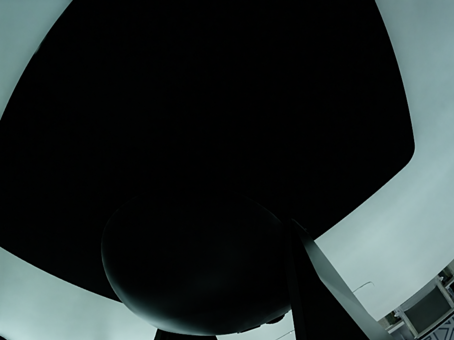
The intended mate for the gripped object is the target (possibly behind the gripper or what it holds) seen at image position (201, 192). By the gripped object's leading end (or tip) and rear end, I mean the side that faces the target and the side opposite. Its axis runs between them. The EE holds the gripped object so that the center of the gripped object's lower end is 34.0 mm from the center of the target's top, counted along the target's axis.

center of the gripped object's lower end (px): (222, 249)
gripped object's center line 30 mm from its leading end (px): (233, 318)
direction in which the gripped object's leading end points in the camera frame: [-0.18, -0.71, 0.68]
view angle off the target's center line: 39°
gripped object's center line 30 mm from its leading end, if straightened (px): (240, 313)
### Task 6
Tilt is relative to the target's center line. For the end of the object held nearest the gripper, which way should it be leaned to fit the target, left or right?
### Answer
right
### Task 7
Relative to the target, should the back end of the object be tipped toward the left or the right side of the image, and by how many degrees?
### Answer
Toward the right side, 6 degrees
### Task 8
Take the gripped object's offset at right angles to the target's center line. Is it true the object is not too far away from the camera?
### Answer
No
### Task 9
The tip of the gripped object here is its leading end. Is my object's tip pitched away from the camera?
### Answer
No.
